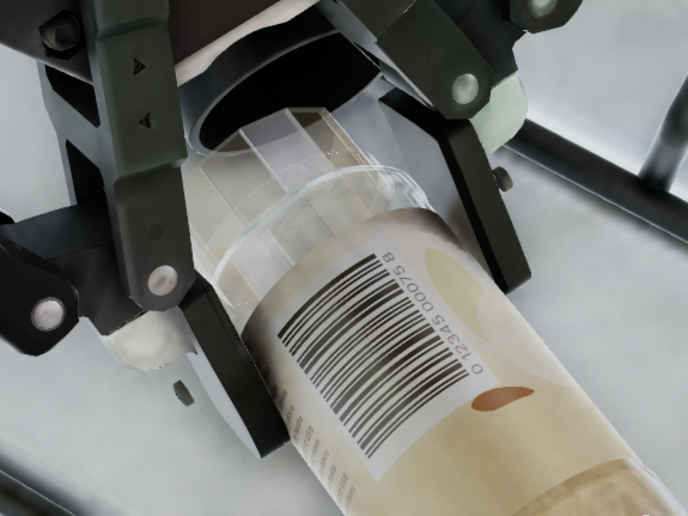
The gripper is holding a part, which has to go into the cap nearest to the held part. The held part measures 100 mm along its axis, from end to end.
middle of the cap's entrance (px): [297, 91]
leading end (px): [254, 182]
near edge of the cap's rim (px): [280, 56]
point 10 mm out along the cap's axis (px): [322, 137]
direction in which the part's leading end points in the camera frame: [-0.54, -0.69, 0.48]

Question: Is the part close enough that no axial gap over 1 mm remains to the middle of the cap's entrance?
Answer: no
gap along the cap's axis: 10.6 mm
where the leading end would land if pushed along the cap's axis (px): [228, 133]
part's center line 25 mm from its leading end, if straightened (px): [317, 299]

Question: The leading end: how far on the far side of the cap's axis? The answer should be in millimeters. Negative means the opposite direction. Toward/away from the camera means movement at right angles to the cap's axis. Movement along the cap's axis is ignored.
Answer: 2.4

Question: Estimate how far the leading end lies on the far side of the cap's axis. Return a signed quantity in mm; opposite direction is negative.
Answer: 2.4

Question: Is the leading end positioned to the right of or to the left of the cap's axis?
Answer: left

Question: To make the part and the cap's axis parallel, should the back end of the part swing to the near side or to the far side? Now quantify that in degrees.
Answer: 11 degrees to the far side

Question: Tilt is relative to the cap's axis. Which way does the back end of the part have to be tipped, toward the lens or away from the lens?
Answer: Away from the lens
